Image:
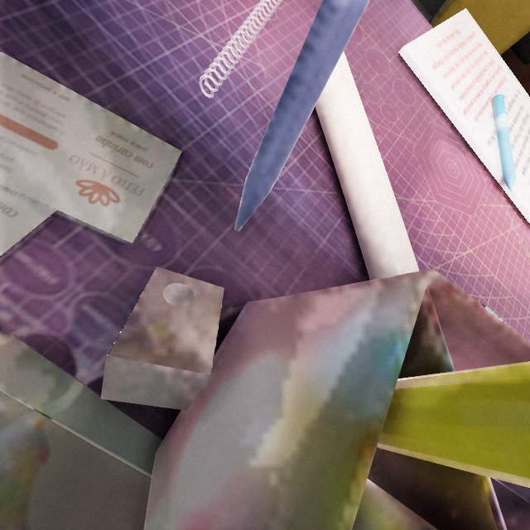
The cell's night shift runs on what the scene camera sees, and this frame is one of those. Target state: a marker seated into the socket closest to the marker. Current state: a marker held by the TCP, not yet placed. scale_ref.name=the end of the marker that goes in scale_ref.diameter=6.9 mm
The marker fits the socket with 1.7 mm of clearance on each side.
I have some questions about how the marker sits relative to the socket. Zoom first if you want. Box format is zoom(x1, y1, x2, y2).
zoom(110, 150, 330, 370)
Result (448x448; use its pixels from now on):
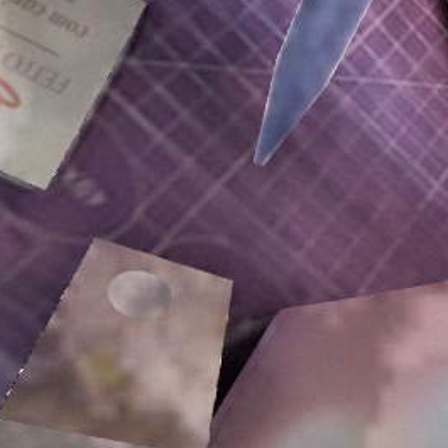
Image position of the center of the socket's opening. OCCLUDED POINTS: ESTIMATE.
(140, 294)
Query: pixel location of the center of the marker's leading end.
(258, 162)
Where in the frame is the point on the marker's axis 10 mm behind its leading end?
(288, 101)
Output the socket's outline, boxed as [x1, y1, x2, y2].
[107, 271, 172, 319]
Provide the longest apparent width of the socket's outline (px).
66
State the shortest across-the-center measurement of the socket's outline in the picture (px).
47
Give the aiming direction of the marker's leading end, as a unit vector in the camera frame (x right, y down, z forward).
[-0.44, 0.70, 0.56]
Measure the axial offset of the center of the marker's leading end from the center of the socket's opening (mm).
30.7
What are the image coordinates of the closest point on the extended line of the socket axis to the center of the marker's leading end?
(197, 146)
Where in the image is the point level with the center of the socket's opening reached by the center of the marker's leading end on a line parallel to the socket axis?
(192, 298)
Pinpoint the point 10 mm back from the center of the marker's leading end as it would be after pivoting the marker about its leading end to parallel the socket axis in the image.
(288, 100)
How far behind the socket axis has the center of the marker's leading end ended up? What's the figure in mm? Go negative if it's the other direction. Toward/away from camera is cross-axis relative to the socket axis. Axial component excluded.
3.0
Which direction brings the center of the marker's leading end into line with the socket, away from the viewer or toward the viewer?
toward
